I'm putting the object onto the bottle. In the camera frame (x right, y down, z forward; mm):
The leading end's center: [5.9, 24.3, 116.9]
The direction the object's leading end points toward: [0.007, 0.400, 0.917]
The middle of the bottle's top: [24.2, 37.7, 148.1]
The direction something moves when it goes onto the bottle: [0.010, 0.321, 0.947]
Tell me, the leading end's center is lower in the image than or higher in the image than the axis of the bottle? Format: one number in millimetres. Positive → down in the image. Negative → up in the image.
-2.7
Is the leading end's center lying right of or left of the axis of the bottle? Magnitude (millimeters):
Left, 18.0 mm
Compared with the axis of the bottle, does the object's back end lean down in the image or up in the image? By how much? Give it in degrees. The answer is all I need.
Up, 4.9°
